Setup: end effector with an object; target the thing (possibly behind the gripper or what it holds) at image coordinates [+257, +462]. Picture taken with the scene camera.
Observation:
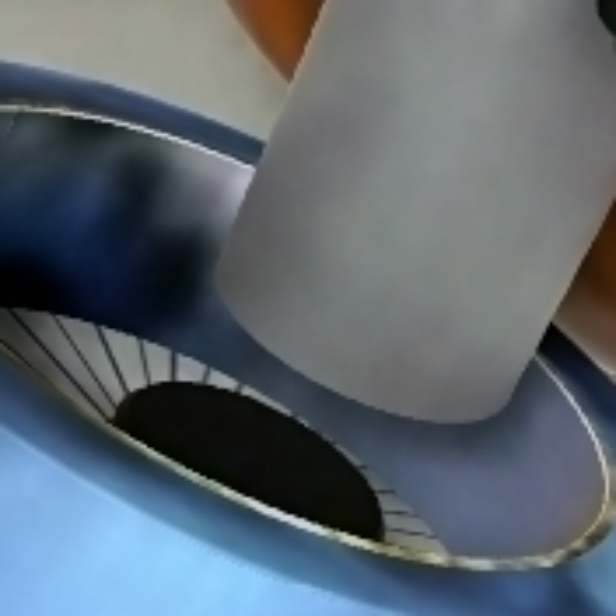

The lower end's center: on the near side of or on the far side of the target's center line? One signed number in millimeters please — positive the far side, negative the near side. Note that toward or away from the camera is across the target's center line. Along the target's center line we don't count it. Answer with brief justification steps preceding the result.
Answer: Lower end at (365, 326), target at (257, 462)
Gap along the axis ≈ 16.1 mm
Pushed straight on, it lands at (294, 458)
Its miss has a component of 21.2 px to the far side
Scale that way ≈ 4.25 px/mm
Offset = 21.2 / 4.25 = 5.0 mm
Answer: 5.0
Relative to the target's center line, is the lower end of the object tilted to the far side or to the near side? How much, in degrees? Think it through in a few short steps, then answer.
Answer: If it were straight, the object would be seen about 69° from end-on
It's seen about 66° from end-on
Its top leans 69 - 66 = 3° to the near side, so its lower end points to the far side
Answer: far side, 3°
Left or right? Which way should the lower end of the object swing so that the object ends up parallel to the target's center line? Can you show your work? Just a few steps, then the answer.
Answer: Lower end at (365, 326)
30 mm back along its center line: (497, 45)
If it were straight, that would be at (514, 48)
The difference has a component of 16.2 px left
At about 11.15 px/mm, that's 16.2 / 11.15 = 1.5 mm
Its top leans asin(1.5 / 30) = 3° that way, so its lower end points right
Answer: left
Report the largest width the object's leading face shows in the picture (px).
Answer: 322 px
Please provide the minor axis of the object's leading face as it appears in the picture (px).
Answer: 134 px
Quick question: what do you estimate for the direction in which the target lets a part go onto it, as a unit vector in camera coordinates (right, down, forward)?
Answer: [-0.43, 0.75, 0.50]
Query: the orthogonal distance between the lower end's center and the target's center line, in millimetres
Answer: 5.9 mm
